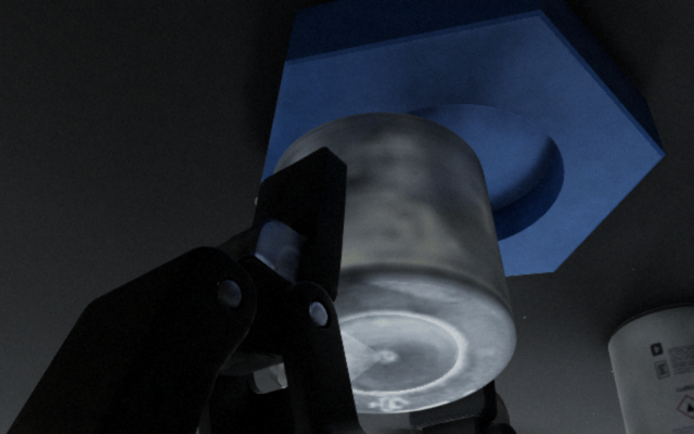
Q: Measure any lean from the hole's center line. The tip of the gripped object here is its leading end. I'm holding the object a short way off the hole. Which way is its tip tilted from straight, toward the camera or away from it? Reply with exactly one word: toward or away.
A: away
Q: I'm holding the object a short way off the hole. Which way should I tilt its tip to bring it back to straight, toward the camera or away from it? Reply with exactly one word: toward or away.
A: toward
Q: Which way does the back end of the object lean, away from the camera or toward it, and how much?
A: Toward the camera, 4.5 degrees.
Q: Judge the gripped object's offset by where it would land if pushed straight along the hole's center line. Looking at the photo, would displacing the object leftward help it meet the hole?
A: No
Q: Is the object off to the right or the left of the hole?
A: It's off to the left.
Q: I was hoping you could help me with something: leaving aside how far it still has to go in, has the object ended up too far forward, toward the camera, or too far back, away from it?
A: forward
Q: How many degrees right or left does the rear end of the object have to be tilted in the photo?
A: 4.3° left.
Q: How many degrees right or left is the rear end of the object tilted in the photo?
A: 4.3° right.
